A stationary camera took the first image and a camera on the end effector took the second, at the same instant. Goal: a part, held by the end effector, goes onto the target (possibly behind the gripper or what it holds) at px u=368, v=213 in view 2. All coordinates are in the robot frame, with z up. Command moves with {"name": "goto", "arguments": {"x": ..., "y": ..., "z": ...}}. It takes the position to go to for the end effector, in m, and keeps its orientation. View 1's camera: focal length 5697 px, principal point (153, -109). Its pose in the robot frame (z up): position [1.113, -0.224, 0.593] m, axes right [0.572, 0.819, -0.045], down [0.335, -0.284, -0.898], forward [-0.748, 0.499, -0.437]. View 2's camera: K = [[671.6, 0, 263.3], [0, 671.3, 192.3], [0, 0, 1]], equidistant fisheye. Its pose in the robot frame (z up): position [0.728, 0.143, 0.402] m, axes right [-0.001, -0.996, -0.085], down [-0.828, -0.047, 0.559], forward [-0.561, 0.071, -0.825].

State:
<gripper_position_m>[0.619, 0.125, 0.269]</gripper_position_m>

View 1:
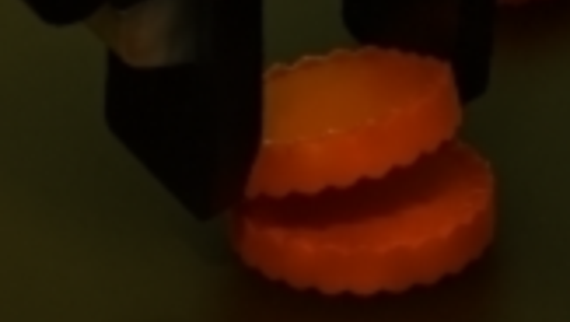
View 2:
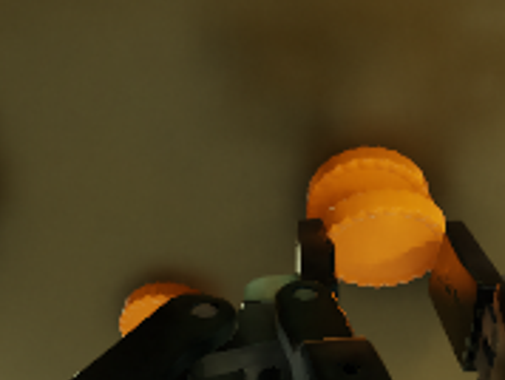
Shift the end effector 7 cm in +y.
{"name": "goto", "arguments": {"x": 0.619, "y": 0.195, "z": 0.269}}
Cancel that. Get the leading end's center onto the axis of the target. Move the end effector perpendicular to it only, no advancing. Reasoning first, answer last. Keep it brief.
Now at [0.619, 0.125, 0.269]
Move by [0.001, 0.003, 0.000]
x: 0.619 + 0.001 = 0.620
y: 0.125 + 0.003 = 0.128
z: 0.269 + 0.000 = 0.269
So: {"name": "goto", "arguments": {"x": 0.620, "y": 0.128, "z": 0.269}}
